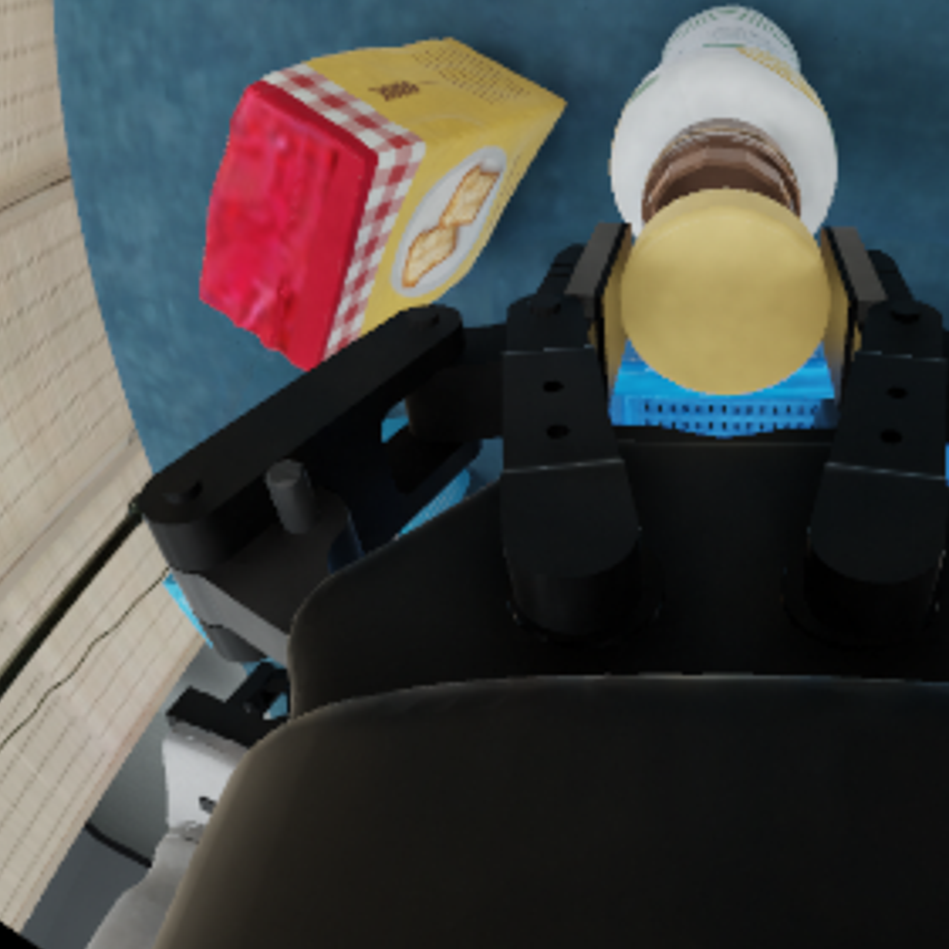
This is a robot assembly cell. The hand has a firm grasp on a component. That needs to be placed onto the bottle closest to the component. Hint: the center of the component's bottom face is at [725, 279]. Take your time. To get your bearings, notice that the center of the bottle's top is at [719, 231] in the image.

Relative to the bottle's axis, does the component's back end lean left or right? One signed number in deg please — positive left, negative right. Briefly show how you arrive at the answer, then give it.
Leading end at [725, 279]
10 mm back along its center line: [724, 301]
If it were straight, that would be at [725, 301]
The difference has a component of 0.2 px left
At about 5.19 px/mm, that's 0.2 / 5.19 = 0.0 mm
Its back end leans asin(0.0 / 10) = 0° that way
Final answer: 0

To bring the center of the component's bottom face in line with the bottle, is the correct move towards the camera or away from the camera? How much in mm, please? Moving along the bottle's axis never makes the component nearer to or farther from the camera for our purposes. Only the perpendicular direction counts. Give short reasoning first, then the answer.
Leading end at [725, 279], bottle at [719, 231]
Gap along the axis ≈ 18.8 mm
Pushed straight on, it lands at [726, 244]
Its miss has a component of 12.6 px away from the camera
Scale that way ≈ 4.08 px/mm
Offset = 12.6 / 4.08 = 3.1 mm
Final answer: towards, 3.1 mm

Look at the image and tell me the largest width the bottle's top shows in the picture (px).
152 px

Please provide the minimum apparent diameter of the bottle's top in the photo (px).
140 px

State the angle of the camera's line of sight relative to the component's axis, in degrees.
25 degrees

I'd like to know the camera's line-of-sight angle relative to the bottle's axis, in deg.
22 degrees

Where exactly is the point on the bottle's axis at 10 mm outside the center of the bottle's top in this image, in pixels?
[718, 248]

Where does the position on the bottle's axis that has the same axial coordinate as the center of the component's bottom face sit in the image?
[717, 265]
